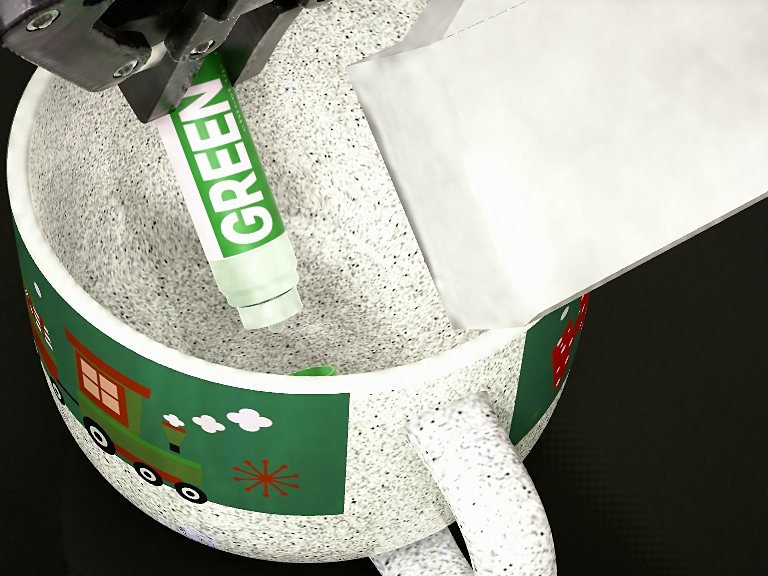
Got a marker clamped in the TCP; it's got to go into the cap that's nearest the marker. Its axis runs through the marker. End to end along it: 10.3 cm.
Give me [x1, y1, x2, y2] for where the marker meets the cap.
[110, 120, 470, 480]
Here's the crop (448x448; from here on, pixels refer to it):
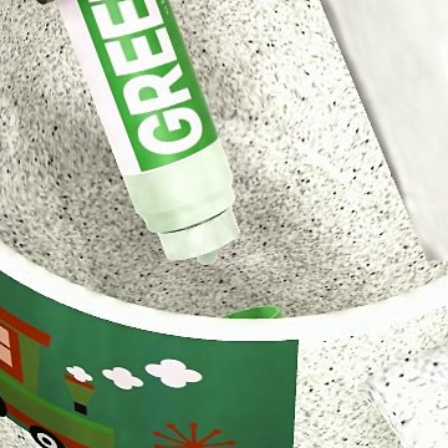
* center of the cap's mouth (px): (237, 321)
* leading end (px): (210, 264)
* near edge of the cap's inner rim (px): (240, 330)
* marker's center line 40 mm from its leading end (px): (131, 50)
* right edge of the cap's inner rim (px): (277, 309)
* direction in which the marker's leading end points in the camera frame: [0.33, 0.91, 0.24]
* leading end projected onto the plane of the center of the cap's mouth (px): (230, 325)
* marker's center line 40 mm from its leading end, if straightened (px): (141, 45)
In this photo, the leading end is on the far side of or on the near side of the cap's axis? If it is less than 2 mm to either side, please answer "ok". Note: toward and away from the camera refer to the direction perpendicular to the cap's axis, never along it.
ok
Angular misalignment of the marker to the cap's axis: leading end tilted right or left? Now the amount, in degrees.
right, 3°
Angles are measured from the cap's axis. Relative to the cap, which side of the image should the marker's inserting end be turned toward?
Left
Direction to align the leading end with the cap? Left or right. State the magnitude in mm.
right, 1.5 mm
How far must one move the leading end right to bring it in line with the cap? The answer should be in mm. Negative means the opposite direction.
1.5
